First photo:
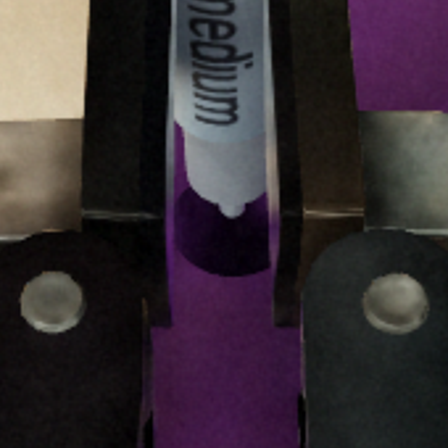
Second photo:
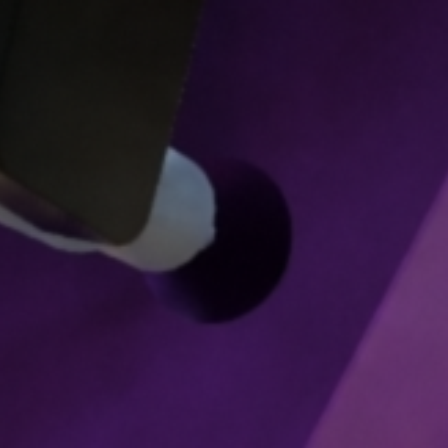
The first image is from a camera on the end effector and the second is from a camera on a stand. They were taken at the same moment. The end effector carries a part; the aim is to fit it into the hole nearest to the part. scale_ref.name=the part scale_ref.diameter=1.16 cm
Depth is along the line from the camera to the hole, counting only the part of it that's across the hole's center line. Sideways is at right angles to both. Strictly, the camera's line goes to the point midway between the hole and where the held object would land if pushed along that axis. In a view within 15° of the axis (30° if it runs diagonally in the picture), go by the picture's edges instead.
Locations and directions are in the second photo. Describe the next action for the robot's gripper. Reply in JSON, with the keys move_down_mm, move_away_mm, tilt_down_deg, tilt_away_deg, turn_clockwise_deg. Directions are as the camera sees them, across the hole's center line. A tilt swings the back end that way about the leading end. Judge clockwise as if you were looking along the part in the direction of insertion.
{"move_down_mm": -0.1, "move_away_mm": 0.1, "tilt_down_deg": 1, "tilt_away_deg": 0, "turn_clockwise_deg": 0}
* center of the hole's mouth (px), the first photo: (233,222)
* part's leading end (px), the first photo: (232,211)
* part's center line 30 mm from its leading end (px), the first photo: (226,49)
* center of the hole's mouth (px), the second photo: (214,240)
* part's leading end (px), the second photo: (204,236)
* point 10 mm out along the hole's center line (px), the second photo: (164,216)
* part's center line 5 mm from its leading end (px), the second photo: (180,223)
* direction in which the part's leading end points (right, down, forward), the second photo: [0.36, 0.03, 0.93]
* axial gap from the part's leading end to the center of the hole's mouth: 2.3 mm
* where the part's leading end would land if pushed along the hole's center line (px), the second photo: (215,241)
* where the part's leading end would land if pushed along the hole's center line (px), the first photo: (232,222)
